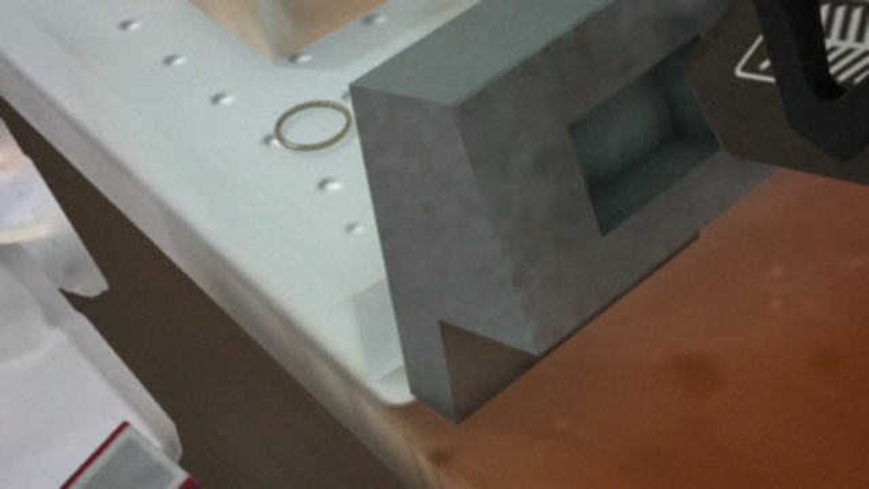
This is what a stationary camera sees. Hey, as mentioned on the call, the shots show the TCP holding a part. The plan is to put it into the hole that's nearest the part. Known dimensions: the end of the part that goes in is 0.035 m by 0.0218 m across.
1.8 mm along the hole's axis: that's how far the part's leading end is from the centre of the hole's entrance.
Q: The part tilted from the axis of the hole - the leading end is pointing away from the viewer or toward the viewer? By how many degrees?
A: toward, 1°
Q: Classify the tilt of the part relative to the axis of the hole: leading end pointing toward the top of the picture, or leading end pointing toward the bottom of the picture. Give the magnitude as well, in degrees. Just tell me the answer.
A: 0°
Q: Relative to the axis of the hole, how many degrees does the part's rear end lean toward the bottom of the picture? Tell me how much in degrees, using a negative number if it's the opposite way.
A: 0
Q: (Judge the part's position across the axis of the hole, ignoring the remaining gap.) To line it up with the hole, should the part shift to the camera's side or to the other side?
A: the camera's side
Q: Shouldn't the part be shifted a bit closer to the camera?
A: Yes
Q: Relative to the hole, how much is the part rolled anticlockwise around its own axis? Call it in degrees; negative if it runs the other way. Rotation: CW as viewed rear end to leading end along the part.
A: 14
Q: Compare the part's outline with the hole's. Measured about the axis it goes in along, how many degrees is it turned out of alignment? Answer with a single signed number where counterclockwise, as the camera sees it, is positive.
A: +14 degrees
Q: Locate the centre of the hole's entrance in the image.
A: (651, 134)
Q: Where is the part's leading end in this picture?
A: (738, 58)
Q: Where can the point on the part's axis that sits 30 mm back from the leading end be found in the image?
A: (854, 73)
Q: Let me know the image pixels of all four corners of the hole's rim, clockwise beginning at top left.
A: (566, 126), (698, 33), (728, 142), (602, 237)
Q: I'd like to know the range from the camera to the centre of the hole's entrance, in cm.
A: 35.2 cm
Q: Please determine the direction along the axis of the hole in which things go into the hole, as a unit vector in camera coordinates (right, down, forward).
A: [-0.61, -0.19, 0.77]
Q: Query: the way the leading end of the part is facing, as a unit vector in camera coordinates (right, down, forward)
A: [-0.62, -0.18, 0.76]
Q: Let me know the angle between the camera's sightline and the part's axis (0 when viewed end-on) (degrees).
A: 49°
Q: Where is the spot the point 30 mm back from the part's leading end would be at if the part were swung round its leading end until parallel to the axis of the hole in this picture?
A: (852, 74)
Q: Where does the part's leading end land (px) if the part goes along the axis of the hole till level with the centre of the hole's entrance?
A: (732, 57)
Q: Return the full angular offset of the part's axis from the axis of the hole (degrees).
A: 1°
